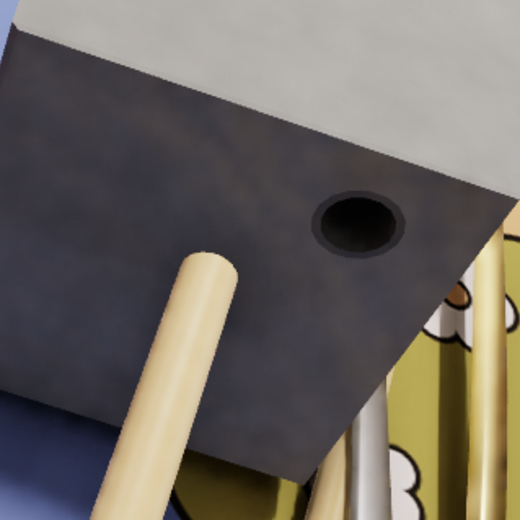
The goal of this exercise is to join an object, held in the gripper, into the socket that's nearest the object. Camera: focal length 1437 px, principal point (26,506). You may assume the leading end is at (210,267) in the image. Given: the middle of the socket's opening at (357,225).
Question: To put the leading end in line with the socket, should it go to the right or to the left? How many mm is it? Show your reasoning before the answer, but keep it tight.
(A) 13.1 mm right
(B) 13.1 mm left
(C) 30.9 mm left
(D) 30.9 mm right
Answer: Leading end at (210,267), socket at (357,225)
Gap along the axis ≈ 11.0 mm
Pushed straight in, it lands at (225,186)
Its miss has a component of 136.7 px to the left
Scale that way ≈ 10.45 px/mm
Offset = 136.7 / 10.45 = 13.1 mm
Answer: A
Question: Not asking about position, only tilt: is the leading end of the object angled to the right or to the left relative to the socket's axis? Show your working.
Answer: Leading end at (210,267)
20 mm back along its center line: (155,432)
If it were straight, that would be at (180,437)
The difference has a component of 26.0 px to the left
At about 11.81 px/mm, that's 26.0 / 11.81 = 2.2 mm
Its back end leans asin(2.2 / 20) = 6° that way, so its leading end points to the right
Answer: Right
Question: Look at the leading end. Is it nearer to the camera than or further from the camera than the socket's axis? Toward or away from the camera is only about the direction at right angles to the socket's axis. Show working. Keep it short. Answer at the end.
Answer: Leading end at (210,267), socket at (357,225)
Gap along the axis ≈ 11.0 mm
Pushed straight in, it lands at (225,186)
Its miss has a component of 25.4 px nearer to the camera
Scale that way ≈ 7.75 px/mm
Offset = 25.4 / 7.75 = 3.3 mm
Answer: Nearer
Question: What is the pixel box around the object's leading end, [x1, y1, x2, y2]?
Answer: [182, 246, 239, 288]
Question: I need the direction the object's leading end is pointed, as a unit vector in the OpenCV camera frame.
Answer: [0.31, -0.79, 0.53]
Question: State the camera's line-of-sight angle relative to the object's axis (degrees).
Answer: 46°
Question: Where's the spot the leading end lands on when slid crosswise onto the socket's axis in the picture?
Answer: (349,308)
